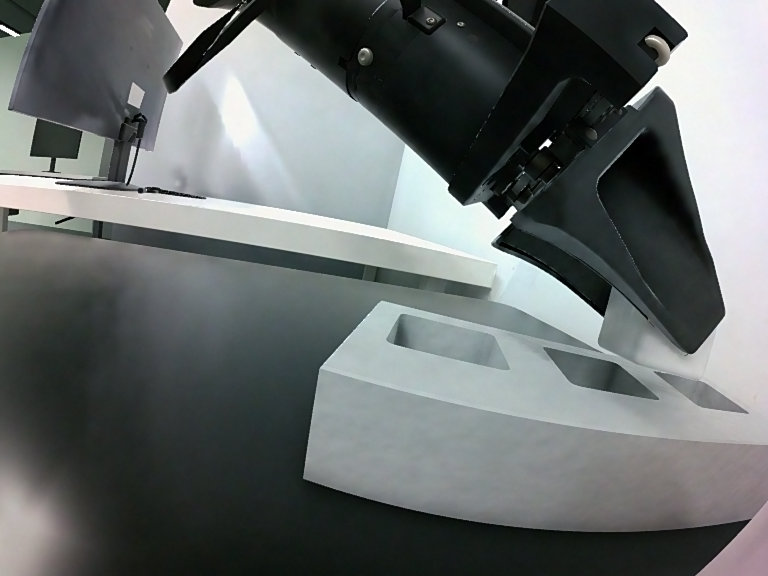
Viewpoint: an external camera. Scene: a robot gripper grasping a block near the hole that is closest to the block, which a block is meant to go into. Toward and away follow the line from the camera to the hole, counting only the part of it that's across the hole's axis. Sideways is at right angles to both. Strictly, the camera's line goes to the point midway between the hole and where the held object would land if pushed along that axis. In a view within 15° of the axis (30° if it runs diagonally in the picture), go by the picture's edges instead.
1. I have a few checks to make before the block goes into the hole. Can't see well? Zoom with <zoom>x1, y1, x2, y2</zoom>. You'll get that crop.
<zoom>448, 220, 768, 540</zoom>
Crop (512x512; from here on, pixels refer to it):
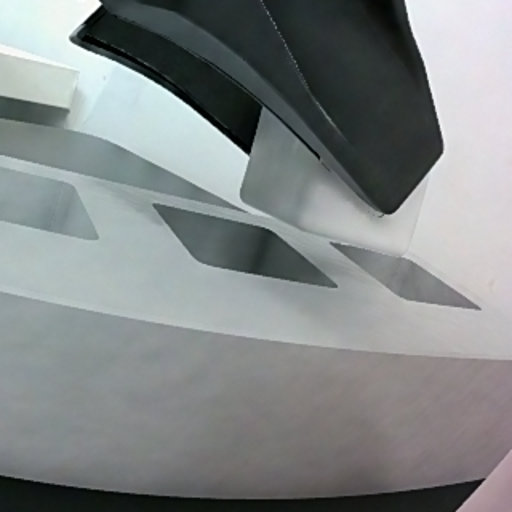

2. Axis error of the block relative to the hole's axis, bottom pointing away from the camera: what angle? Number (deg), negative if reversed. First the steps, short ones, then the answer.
If it were straight, the block would be seen about 80° from end-on
It's seen about 86° from end-on
Its rear end leans 86 - 80 = 6° away from the camera, so its bottom points toward the camera
Answer: -6

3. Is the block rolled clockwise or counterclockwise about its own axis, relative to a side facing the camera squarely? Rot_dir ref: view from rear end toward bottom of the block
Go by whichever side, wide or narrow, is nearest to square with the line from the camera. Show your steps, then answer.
Across its bottom, its midline runs from [262, 215] to [365, 243]
Square to the camera, that would run from [255, 209] to [379, 251]
So it's rolled about 35° counterclockwise
Answer: counterclockwise

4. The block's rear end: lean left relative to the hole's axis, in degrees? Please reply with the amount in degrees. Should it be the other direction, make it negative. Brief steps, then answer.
Bottom at [317, 230]
10 mm back along its center line: [331, 187]
If it were straight, that would be at [332, 188]
The difference has a component of 1.4 px left
At about 4.14 px/mm, that's 1.4 / 4.14 = 0.3 mm
Its rear end leans asin(0.3 / 10) = 2° that way, so its bottom points right
Answer: 2

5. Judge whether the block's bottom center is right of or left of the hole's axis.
right

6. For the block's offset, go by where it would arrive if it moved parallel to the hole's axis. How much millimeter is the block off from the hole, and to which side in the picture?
16.2 mm to the right

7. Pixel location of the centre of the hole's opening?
[240, 243]

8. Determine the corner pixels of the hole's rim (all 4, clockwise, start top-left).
[147, 201], [270, 228], [343, 290], [197, 263]

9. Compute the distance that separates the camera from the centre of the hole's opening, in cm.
13.5 cm

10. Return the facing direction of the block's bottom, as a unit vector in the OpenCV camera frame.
[-0.25, 0.96, 0.08]

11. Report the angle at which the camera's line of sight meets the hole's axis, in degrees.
76 degrees

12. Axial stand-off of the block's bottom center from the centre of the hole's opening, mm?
7.5 mm

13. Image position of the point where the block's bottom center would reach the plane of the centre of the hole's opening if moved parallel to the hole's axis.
[305, 261]

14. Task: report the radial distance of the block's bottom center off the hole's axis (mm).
17.2 mm
